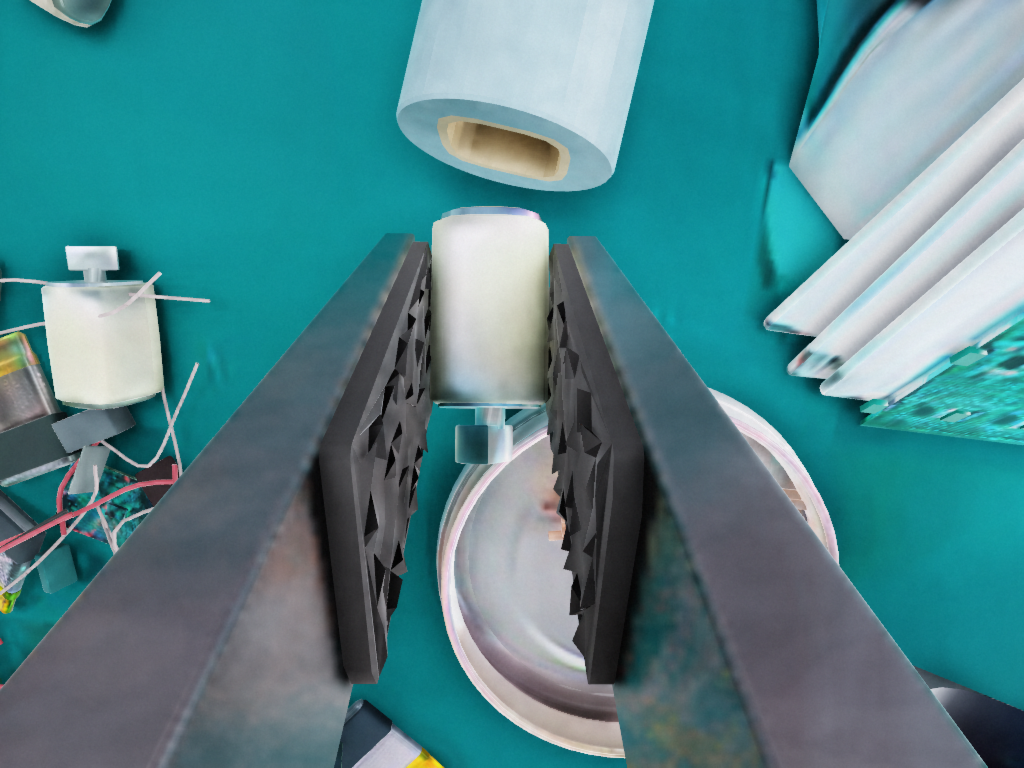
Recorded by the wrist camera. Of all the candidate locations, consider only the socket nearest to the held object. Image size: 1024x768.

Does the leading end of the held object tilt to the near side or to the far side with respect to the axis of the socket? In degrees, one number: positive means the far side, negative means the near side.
5
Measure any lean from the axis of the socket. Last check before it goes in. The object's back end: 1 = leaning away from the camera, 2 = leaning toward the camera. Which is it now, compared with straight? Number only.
2
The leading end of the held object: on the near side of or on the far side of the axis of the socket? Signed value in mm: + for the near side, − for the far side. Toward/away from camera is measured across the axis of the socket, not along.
7.6
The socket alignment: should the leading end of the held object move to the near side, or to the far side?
Far side
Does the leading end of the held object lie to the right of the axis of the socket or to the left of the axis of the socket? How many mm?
0.3 mm right
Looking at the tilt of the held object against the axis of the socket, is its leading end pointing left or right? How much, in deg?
12° left
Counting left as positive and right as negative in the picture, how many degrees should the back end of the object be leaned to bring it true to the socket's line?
12°
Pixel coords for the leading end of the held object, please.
[491, 220]
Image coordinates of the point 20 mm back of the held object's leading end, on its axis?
[490, 366]
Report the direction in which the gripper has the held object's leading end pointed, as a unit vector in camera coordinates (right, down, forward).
[0.01, -1.00, 0.06]
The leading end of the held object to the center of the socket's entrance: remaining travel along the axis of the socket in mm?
12.1 mm
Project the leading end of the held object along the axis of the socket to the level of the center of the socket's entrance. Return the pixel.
[511, 133]
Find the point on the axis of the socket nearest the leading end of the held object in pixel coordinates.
[486, 231]
